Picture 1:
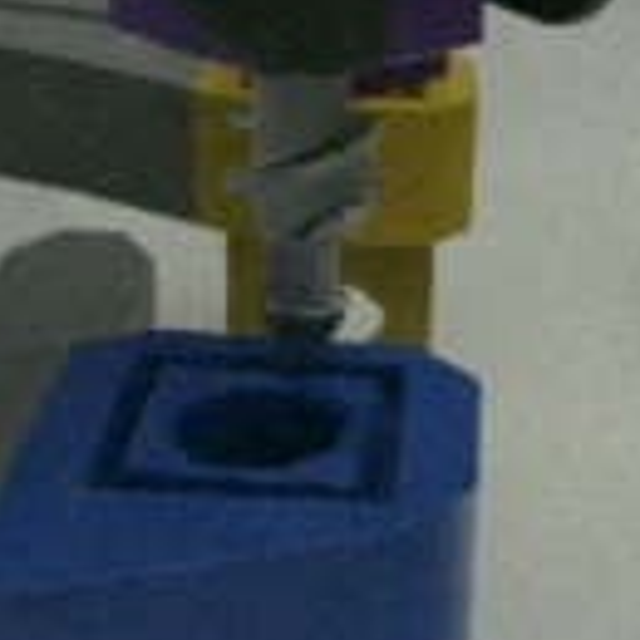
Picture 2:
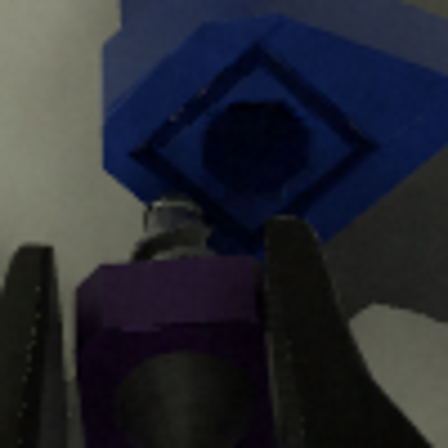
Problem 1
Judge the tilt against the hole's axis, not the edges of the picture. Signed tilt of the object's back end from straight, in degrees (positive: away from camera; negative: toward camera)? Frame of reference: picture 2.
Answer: +2°
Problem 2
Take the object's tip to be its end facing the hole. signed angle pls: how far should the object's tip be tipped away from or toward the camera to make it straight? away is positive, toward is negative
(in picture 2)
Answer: +2°
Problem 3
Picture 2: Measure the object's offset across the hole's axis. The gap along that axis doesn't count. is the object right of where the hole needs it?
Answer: no
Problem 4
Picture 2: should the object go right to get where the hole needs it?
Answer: yes
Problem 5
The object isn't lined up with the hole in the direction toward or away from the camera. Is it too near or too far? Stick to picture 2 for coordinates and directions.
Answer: Too far
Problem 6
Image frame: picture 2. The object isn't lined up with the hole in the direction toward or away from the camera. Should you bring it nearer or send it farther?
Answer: Nearer
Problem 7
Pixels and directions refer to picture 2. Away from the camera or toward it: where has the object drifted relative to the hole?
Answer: Away from it
